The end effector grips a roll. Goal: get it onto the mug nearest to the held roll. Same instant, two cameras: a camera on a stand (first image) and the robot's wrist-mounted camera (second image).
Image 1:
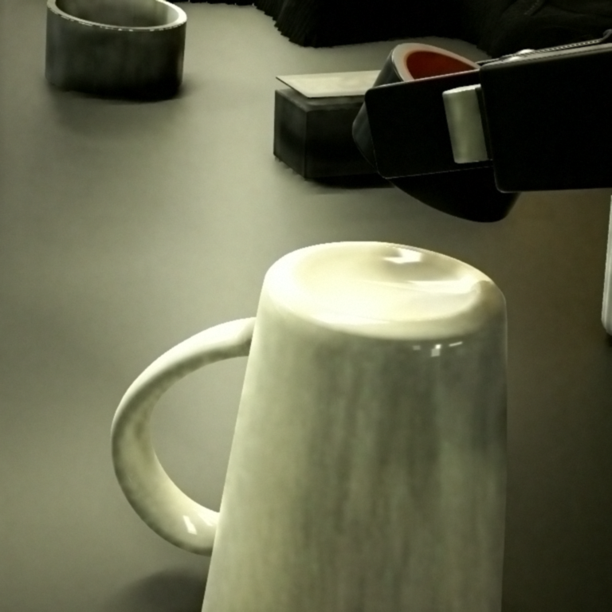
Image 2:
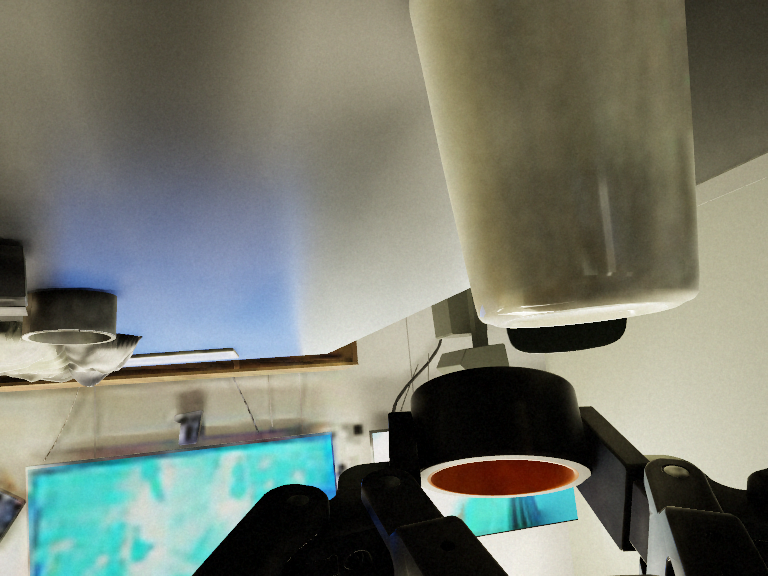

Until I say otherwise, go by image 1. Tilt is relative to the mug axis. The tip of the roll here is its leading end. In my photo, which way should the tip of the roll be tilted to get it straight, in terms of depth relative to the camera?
Toward the camera
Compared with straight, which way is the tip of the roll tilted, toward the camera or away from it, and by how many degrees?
Away from the camera, 6°
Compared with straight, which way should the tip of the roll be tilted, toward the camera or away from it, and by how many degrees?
Toward the camera, 6°
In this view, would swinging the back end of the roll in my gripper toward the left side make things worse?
No
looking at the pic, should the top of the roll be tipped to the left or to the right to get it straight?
left
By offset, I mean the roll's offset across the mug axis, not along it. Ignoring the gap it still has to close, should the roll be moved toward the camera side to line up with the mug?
Yes
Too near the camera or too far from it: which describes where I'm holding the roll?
Too far from it.
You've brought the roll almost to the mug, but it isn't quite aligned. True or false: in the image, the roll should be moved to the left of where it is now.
True
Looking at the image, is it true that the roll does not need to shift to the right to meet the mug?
Yes
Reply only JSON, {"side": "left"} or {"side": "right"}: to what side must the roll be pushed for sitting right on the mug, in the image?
{"side": "left"}
